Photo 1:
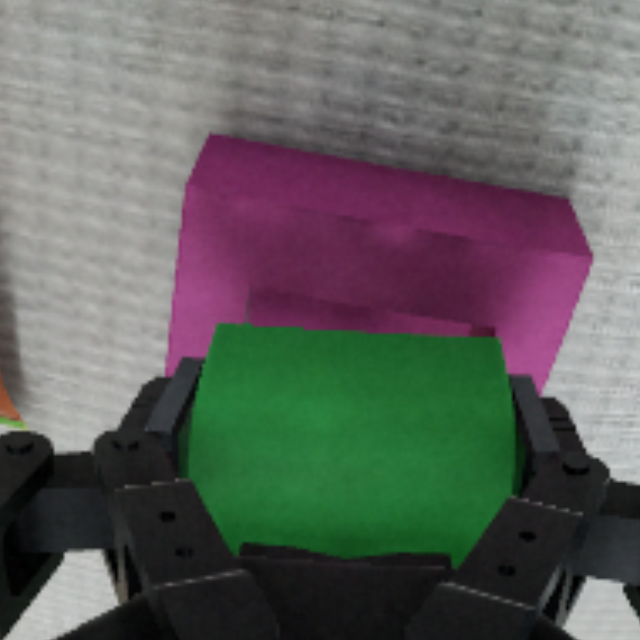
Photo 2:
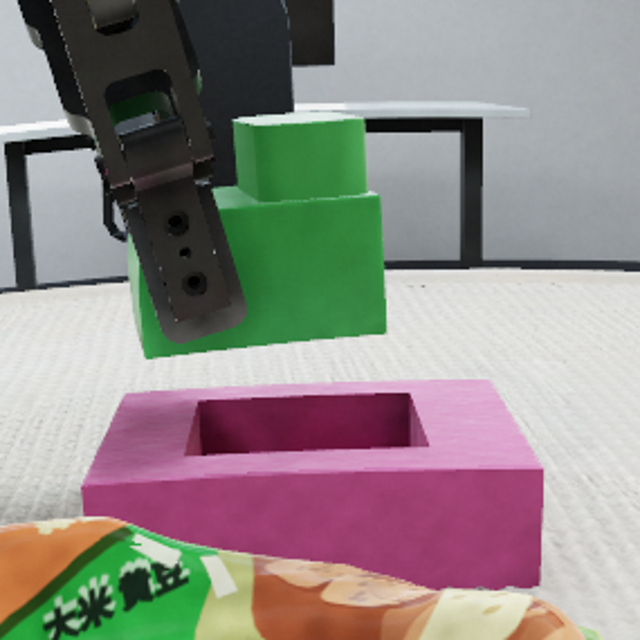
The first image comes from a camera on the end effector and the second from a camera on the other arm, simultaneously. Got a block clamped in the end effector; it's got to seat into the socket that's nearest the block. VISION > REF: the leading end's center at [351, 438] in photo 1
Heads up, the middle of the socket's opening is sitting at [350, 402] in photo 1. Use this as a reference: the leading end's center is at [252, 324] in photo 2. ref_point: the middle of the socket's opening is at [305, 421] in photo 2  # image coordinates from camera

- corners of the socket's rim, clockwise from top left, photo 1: [249, 285], [497, 328], [436, 496], [221, 461]
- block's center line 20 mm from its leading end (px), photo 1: [348, 497]
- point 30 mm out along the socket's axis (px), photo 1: [346, 479]
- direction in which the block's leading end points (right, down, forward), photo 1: [0.06, -0.33, 0.94]
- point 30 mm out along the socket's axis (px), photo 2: [302, 319]
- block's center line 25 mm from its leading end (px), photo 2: [245, 237]
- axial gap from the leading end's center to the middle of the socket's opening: 29 mm
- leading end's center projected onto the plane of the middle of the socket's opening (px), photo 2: [256, 424]
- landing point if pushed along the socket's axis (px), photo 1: [355, 364]

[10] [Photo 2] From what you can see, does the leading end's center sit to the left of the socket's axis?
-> yes

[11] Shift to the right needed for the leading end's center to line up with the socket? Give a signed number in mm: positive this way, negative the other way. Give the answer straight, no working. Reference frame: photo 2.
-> +14

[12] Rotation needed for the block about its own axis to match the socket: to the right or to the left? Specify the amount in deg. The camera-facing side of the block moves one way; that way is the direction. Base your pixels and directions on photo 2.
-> left, 8°

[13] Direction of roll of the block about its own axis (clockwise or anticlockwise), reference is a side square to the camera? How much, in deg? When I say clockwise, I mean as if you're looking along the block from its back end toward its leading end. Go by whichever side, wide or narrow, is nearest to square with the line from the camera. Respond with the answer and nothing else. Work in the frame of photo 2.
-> anticlockwise, 6°
